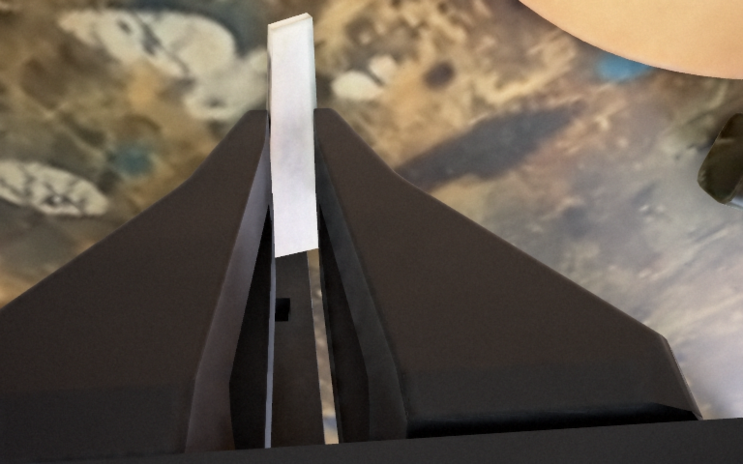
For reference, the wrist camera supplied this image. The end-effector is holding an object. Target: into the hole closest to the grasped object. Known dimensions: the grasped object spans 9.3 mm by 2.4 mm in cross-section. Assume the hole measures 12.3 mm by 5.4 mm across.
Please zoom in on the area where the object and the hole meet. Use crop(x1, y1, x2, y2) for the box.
crop(110, 0, 500, 390)
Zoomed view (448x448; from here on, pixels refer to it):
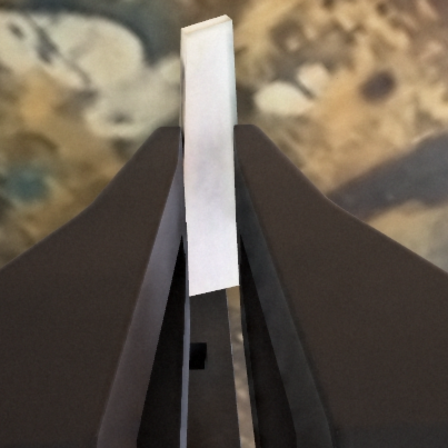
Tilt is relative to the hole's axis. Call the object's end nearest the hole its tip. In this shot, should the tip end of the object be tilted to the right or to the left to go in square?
It should be tilted to the left.
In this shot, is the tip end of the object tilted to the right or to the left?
It's tilted to the right.
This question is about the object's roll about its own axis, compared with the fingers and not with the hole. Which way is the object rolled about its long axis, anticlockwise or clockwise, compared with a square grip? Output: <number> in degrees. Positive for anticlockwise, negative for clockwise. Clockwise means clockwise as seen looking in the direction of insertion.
17
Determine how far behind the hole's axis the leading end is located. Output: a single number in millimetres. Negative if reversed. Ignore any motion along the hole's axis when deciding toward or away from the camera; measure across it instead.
-0.3
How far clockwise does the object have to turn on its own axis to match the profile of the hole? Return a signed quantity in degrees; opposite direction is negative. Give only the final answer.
15
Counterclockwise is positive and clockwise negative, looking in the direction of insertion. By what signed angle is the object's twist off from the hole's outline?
+15°
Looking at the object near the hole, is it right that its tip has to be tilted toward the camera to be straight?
No
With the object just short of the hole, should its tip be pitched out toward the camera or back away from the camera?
Back away from the camera
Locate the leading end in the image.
(211,287)
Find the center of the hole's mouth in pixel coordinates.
(166,356)
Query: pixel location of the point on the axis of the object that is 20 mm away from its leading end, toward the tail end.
(208,155)
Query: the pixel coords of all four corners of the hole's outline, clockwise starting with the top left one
(124,343), (206,342), (208,369), (124,370)
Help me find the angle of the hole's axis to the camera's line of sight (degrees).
42°
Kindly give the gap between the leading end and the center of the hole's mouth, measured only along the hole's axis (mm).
15.1 mm
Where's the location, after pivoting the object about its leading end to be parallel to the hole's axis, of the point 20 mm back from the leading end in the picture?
(220,173)
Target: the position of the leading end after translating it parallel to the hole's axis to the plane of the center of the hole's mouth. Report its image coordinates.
(205,359)
